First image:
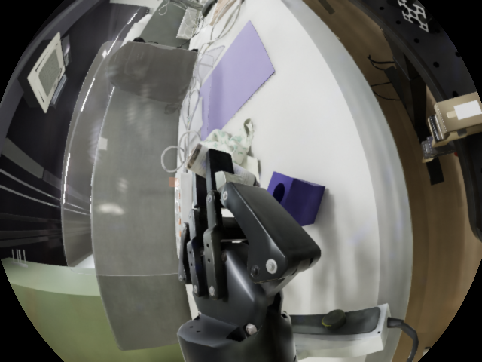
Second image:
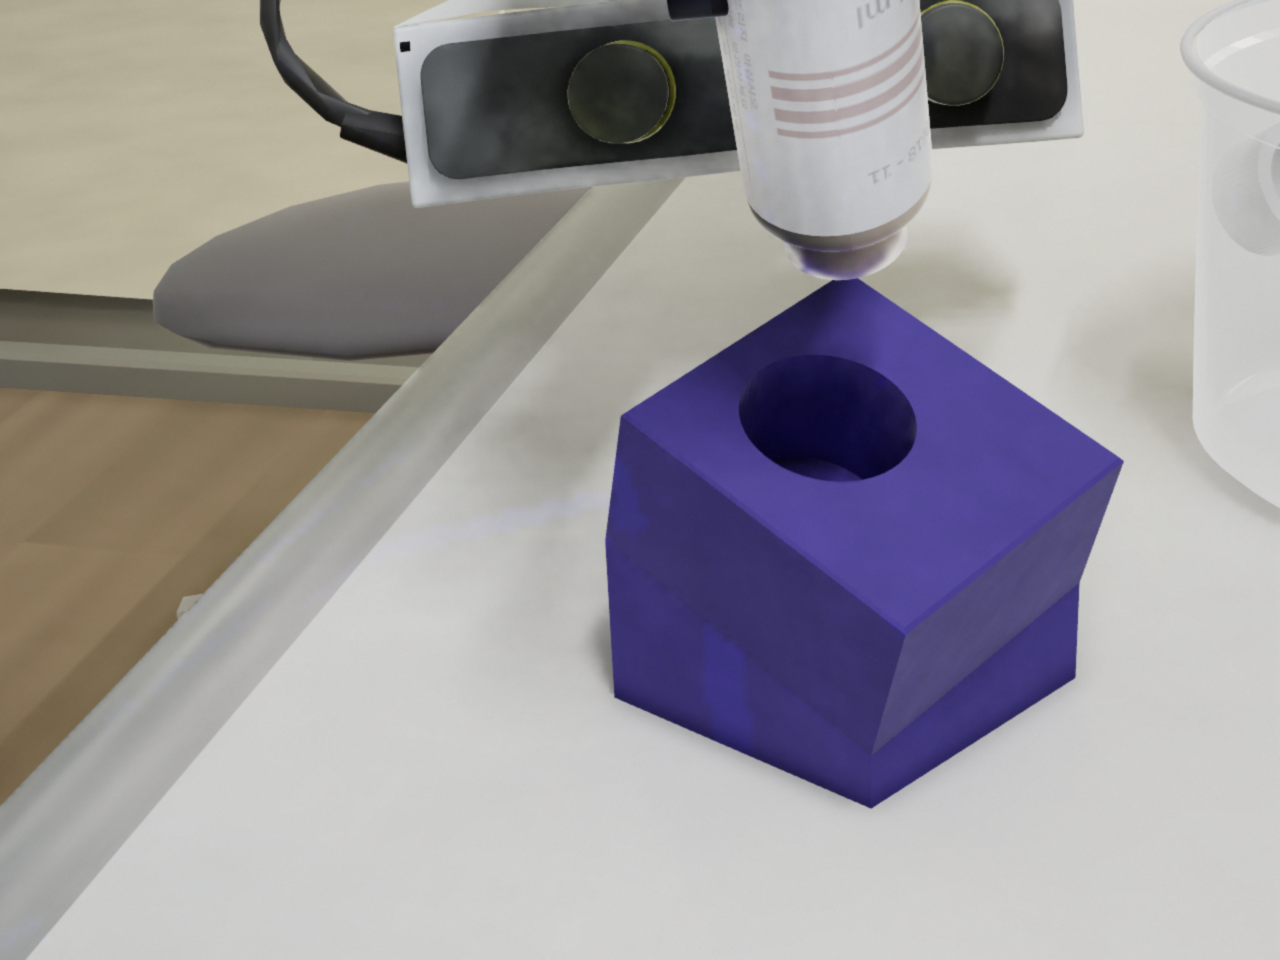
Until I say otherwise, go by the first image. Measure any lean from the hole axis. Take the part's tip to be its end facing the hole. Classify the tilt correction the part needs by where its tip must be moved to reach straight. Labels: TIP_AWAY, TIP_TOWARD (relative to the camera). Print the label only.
TIP_TOWARD
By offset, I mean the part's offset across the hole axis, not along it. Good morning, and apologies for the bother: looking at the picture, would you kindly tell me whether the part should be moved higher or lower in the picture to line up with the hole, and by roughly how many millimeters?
Higher, by 2 mm
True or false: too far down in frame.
True
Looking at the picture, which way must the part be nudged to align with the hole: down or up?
Up
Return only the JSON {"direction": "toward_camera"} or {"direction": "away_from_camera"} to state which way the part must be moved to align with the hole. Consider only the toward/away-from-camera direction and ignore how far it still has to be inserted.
{"direction": "away_from_camera"}
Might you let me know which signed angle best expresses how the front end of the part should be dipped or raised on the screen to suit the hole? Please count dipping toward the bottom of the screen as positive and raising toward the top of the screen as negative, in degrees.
-9°
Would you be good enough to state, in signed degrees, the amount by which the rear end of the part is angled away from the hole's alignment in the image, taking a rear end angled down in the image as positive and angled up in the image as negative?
-9°
